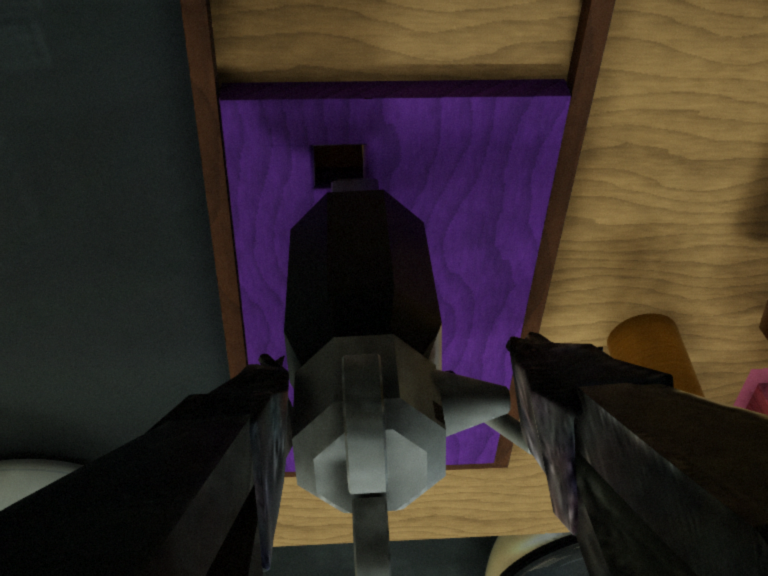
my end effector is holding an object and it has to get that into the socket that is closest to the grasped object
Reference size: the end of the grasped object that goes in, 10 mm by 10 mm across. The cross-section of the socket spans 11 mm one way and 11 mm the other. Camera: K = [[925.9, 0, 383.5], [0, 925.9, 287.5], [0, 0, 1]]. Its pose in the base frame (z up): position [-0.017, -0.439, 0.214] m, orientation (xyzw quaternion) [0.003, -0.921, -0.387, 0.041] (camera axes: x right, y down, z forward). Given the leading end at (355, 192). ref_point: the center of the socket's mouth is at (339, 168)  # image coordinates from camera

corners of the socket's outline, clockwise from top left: (312, 146), (366, 146), (365, 188), (313, 189)
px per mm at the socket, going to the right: 4.6
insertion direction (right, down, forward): [-0.07, -0.71, 0.70]
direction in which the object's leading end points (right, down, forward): [-0.05, -0.55, 0.83]
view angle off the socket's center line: 38.2°
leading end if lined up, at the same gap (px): (340, 177)
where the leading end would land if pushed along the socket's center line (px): (354, 182)
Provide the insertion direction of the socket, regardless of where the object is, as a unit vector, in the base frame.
[0.00, 0.00, -1.00]
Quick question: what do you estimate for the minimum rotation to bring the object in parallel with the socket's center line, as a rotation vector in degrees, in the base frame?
[-12, -2, 0]
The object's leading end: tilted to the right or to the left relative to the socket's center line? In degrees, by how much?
right, 0.8°
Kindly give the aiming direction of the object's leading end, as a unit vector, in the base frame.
[-0.03, 0.21, -0.98]
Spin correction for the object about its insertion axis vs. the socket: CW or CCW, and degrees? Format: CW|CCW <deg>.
CW 3.2
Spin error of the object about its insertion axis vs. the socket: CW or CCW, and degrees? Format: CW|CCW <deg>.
CCW 3.2
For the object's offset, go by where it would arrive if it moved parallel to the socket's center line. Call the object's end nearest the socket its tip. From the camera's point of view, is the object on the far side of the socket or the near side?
The far side
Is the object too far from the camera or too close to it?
Too far from the camera, by 4 mm.
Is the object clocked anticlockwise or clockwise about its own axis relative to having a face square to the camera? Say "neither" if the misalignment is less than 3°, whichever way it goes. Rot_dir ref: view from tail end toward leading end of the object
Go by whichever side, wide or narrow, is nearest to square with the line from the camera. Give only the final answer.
neither
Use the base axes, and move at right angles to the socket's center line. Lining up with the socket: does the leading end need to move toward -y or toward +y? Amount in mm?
-y, 4 mm
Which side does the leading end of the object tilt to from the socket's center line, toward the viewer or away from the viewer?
away
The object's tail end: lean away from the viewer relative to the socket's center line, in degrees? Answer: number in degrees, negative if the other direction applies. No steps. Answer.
-12.2
